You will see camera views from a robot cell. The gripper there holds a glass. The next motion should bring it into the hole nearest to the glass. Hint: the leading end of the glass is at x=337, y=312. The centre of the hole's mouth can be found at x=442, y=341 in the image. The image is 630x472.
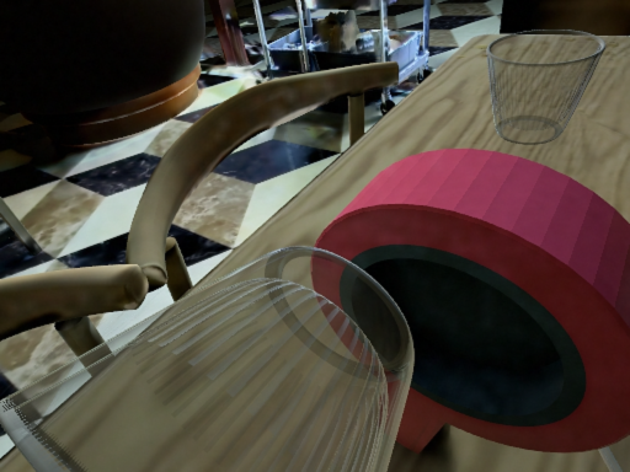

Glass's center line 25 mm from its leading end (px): x=290, y=369
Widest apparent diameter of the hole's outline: 234 px
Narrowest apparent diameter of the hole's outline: 122 px
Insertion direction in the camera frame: [0.57, -0.59, 0.57]
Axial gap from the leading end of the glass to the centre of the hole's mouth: 10.3 mm
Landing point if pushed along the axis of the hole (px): x=353, y=291
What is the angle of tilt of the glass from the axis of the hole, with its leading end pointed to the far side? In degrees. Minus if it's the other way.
2
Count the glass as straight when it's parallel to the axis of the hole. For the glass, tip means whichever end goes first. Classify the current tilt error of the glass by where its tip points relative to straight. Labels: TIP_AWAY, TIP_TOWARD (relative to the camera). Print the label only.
TIP_AWAY
